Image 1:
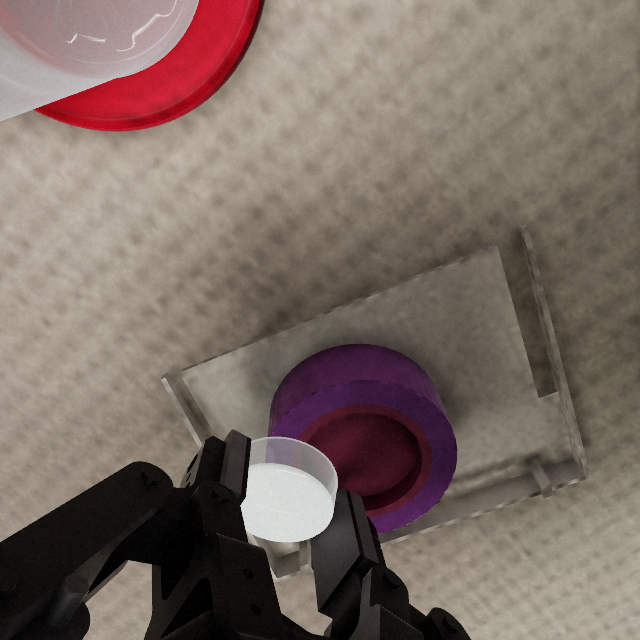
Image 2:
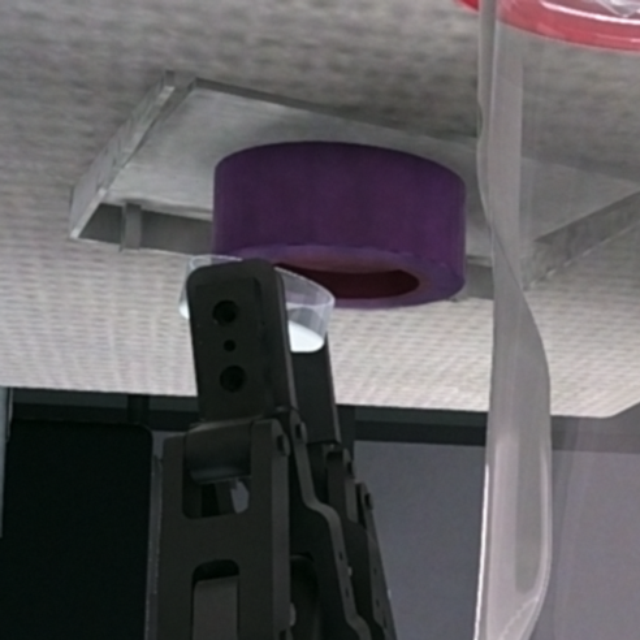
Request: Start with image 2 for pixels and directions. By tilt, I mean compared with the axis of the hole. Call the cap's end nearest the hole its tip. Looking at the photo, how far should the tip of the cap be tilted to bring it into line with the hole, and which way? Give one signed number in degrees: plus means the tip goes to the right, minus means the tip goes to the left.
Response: -12°

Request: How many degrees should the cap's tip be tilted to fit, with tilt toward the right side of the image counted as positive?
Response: -12°

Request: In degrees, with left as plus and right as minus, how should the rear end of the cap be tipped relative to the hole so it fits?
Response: -12°

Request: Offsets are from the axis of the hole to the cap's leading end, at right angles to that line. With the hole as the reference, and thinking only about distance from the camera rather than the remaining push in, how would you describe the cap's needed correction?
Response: Further from the camera

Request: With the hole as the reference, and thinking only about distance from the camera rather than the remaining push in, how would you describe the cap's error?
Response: Closer to the camera than the target

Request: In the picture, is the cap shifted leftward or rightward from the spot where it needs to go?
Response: It's shifted leftward.

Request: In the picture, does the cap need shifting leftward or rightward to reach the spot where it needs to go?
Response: It needs shifting rightward.

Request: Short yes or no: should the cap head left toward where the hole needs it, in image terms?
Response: No
